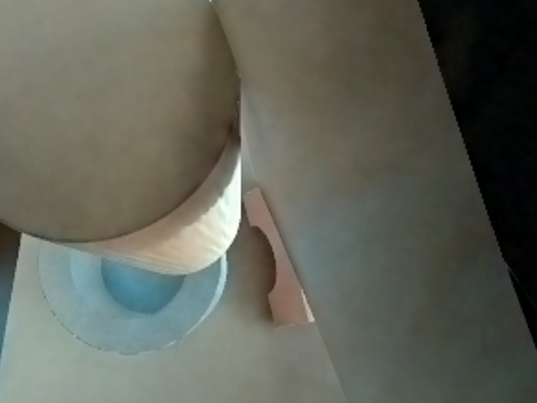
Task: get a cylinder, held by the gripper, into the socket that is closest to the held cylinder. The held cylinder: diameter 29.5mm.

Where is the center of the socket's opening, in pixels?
(127, 260)
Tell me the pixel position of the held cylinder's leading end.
(175, 210)
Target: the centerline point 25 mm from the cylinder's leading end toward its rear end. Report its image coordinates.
(163, 193)
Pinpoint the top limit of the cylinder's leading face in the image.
(174, 147)
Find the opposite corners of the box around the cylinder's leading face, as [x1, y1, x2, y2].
[112, 147, 240, 274]
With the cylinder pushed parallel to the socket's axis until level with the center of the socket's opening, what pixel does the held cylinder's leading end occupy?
(182, 218)
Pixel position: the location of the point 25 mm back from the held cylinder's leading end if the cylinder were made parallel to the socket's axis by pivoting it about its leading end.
(163, 194)
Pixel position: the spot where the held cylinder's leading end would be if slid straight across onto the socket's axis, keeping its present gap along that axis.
(115, 257)
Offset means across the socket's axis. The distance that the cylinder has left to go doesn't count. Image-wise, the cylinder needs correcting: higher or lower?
Lower
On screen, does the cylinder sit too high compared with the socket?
Yes
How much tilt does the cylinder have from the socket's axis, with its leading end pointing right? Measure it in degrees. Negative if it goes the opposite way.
0
